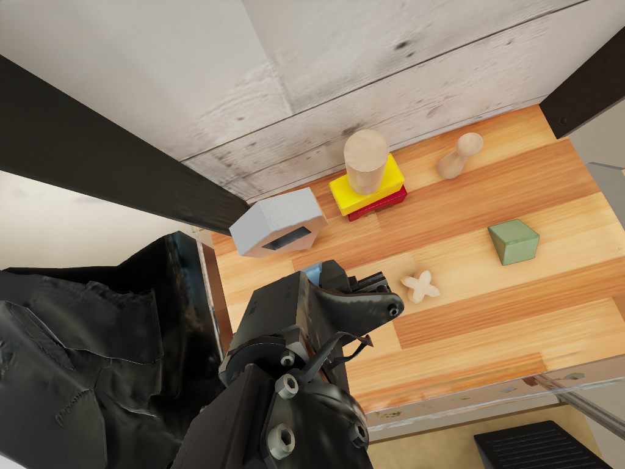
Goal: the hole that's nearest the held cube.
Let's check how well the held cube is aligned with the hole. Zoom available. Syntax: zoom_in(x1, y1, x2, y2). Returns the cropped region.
zoom_in(240, 210, 340, 310)
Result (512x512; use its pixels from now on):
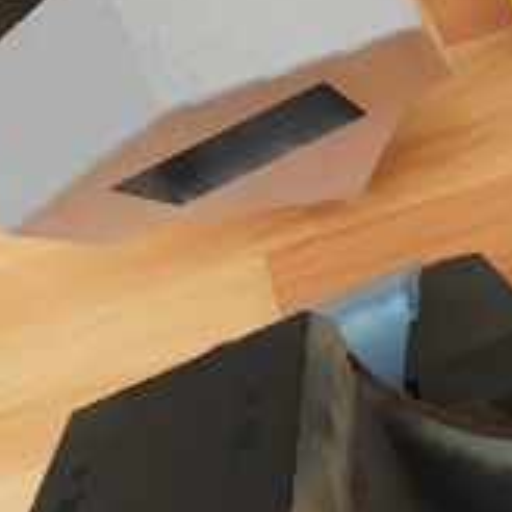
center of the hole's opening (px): [246, 149]
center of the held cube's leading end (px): [317, 310]
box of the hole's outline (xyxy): [104, 80, 368, 206]
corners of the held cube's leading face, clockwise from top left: [197, 375], [244, 332], [421, 253], [404, 284]
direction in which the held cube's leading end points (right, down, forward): [-0.41, -0.91, 0.01]
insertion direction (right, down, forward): [-0.42, -0.89, 0.20]
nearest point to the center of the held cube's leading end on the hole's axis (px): [318, 312]
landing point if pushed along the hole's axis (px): [243, 142]
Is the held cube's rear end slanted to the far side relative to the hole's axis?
yes
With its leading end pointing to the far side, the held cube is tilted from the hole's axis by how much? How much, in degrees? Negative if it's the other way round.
-11
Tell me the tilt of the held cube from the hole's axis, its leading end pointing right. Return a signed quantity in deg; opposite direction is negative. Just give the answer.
0
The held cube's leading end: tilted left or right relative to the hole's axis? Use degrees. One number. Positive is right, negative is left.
0
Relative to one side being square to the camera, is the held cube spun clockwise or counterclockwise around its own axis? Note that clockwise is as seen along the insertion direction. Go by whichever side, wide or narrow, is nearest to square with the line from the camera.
counterclockwise
